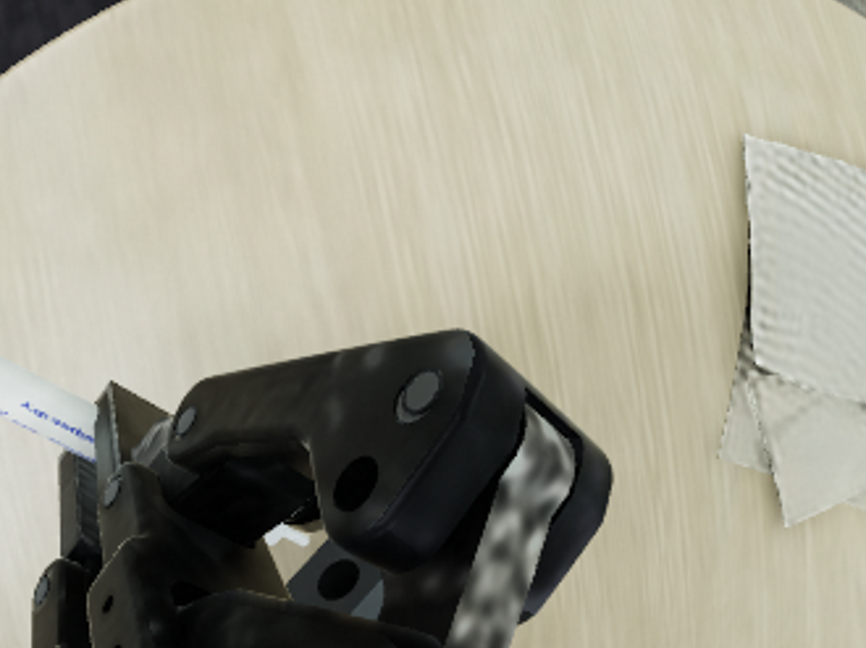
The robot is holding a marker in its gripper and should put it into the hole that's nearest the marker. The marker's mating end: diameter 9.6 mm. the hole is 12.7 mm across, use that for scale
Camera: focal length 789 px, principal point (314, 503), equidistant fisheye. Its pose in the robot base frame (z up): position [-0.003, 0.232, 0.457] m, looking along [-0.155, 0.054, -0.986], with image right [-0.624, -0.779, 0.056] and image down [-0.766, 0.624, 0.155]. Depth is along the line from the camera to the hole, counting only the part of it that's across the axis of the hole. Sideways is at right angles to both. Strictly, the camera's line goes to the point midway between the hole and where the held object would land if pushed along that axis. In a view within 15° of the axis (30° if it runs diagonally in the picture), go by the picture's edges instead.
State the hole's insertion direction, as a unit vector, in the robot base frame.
[-0.86, 0.00, -0.51]
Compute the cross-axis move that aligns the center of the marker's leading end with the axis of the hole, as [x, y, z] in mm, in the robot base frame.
[1.8, 1.2, -3.1]
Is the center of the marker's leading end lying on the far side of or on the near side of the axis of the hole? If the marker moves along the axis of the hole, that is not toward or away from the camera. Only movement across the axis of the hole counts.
near side
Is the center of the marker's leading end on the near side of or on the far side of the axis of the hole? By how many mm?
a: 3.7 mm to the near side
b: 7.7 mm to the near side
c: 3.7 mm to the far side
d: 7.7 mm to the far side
a
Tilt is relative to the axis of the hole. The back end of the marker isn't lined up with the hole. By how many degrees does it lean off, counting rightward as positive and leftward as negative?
-16°
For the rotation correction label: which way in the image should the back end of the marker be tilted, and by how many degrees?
Right, 16°
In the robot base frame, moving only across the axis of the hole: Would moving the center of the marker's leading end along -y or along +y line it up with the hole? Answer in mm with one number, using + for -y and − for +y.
-1.2
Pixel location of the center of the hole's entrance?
(338, 579)
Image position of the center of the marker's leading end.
(307, 542)
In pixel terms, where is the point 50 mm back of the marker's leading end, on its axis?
(136, 455)
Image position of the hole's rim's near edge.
(350, 592)
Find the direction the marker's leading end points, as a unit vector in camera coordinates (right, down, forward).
[0.72, 0.39, 0.58]
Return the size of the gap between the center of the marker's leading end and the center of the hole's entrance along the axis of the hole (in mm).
20.2 mm
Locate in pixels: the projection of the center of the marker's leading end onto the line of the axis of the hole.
(298, 537)
